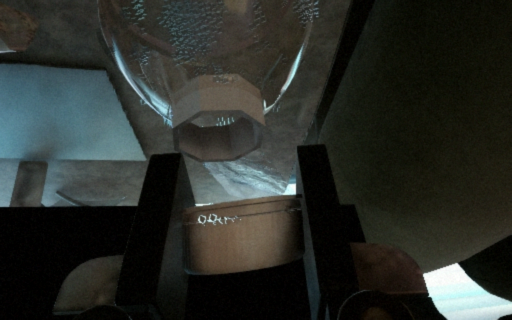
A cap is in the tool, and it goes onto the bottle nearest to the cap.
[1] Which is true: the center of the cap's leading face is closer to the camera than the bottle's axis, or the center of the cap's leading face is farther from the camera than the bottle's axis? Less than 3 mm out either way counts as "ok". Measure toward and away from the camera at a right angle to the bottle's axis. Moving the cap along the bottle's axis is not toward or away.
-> ok
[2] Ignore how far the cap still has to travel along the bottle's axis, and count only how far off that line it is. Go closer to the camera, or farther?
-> Farther.
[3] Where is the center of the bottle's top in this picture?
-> (218, 138)
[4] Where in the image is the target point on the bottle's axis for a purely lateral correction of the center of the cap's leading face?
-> (224, 204)
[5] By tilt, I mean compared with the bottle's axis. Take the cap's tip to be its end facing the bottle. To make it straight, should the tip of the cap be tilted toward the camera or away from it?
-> The tip should be tilted 23.8° away from the camera.
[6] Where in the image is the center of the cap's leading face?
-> (240, 201)
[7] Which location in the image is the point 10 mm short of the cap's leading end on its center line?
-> (246, 244)
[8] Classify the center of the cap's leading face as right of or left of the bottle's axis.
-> right
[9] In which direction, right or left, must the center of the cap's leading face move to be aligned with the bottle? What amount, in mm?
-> left, 3.9 mm
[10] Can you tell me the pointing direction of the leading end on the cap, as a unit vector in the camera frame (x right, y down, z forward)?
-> [-0.13, -0.98, 0.12]
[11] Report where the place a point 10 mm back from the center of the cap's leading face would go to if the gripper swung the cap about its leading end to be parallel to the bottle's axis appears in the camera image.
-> (245, 242)
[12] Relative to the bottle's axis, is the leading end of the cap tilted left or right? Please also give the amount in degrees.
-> left, 1.2°
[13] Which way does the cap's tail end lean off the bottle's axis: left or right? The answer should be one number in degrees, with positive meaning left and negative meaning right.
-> -1.2
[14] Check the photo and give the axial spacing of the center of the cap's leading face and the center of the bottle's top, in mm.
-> 18.7 mm
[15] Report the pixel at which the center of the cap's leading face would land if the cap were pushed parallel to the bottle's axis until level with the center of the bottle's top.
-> (233, 135)
